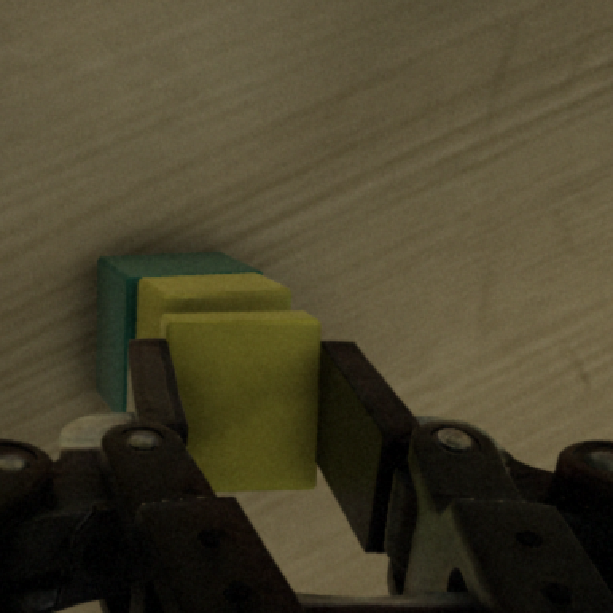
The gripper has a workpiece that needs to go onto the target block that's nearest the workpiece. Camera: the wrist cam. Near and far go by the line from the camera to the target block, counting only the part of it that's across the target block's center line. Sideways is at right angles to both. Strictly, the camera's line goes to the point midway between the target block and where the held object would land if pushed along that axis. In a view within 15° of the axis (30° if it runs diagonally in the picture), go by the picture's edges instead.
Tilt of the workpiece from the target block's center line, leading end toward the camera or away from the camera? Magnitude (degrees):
away, 14 degrees

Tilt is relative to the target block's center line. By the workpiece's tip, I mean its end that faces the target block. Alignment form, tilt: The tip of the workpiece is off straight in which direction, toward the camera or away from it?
The tip is off straight by 14° away from the camera.

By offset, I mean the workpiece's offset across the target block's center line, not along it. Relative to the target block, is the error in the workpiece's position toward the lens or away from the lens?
Toward the lens

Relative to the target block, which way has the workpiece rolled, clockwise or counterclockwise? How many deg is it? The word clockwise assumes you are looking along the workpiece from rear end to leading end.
counterclockwise, 1 degree
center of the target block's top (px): [225, 369]
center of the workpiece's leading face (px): [232, 393]
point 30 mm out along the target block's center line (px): [295, 424]
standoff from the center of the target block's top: 9 mm
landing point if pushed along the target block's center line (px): [214, 378]
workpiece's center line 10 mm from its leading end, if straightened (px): [254, 412]
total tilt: 15 degrees
